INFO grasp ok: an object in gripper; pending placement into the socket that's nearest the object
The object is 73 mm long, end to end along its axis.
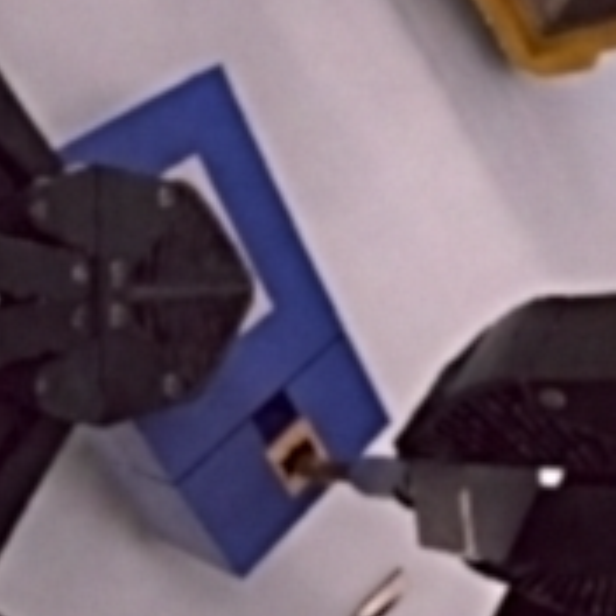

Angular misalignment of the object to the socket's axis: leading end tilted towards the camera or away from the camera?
towards

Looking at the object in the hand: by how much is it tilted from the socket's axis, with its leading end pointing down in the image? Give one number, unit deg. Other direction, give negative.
5

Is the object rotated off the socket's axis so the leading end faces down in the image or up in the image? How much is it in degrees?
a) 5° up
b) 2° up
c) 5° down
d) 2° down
c
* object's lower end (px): (296,467)
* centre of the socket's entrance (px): (299,457)
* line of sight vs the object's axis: 44°
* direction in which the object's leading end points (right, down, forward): [-0.81, 0.07, 0.58]
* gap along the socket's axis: 2.7 mm
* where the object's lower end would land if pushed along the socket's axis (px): (290,465)
